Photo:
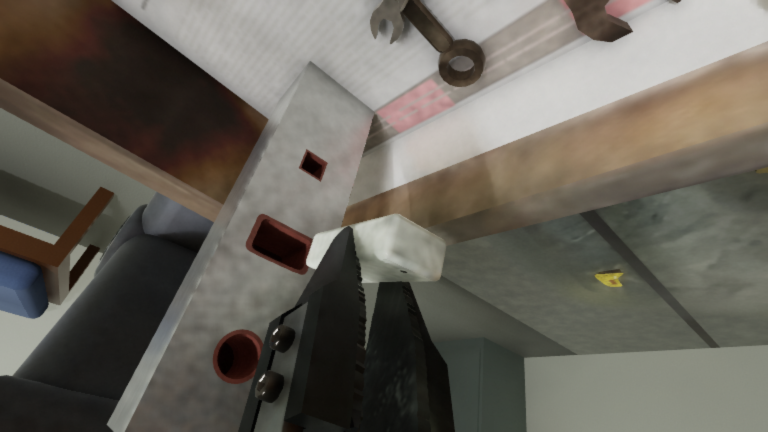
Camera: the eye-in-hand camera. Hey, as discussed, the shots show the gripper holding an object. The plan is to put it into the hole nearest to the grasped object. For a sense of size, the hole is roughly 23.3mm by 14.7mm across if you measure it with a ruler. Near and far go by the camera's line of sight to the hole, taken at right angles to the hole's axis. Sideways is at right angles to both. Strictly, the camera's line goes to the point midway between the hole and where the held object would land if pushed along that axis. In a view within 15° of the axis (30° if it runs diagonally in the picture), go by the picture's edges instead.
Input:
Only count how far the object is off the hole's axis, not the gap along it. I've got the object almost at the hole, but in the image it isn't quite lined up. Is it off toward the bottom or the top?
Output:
bottom

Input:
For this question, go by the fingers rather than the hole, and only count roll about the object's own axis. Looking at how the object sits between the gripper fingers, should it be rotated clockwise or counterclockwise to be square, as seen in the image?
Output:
Clockwise

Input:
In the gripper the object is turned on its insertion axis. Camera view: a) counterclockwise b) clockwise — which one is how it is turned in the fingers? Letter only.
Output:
a

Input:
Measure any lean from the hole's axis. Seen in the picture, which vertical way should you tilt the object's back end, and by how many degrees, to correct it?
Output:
Up, 8°

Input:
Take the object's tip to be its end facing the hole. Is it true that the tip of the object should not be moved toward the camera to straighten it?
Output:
No

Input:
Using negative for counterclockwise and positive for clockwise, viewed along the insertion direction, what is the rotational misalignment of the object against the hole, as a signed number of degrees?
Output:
-4°

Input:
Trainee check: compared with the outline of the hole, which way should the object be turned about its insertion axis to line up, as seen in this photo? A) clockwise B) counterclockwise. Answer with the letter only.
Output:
A

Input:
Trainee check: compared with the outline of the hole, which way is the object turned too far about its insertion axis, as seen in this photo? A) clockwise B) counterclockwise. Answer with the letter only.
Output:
B

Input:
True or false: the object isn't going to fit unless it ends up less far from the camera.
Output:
True

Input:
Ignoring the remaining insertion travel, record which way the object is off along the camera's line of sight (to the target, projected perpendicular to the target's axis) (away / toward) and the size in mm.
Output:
Away, 3.8 mm
